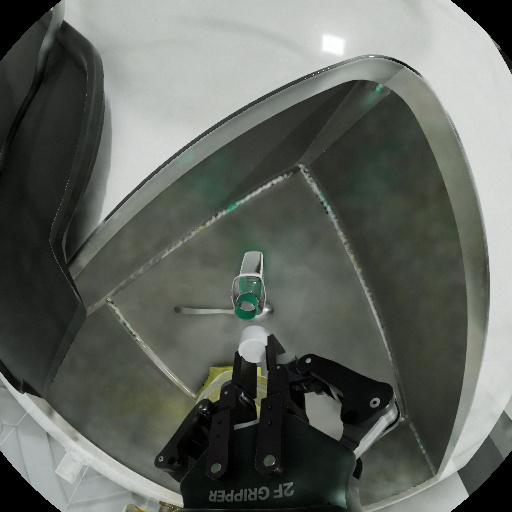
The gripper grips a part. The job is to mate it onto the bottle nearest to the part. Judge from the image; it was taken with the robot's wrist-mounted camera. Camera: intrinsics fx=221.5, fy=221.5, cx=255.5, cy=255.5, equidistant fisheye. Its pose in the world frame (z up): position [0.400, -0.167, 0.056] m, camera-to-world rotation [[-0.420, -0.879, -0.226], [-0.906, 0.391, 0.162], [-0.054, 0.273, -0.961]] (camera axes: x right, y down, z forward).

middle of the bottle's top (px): [245, 310]
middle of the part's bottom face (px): [255, 337]
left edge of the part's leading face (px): [240, 335]
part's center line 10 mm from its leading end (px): [254, 345]
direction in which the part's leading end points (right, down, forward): [0.05, -0.25, 0.97]
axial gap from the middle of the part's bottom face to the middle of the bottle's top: 28.6 mm
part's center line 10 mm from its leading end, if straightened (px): [254, 345]
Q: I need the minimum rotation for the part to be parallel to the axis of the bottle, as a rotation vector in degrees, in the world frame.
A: [-1, -1, 0]
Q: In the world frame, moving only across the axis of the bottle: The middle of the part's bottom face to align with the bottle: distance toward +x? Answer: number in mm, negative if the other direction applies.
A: 11.6
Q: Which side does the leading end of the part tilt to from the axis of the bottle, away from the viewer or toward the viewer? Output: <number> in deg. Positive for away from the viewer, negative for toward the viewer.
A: 1
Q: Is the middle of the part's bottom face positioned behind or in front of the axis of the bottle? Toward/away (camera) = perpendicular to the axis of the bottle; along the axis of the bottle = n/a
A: behind
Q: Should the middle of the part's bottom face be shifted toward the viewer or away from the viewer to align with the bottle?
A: toward
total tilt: 1 degree
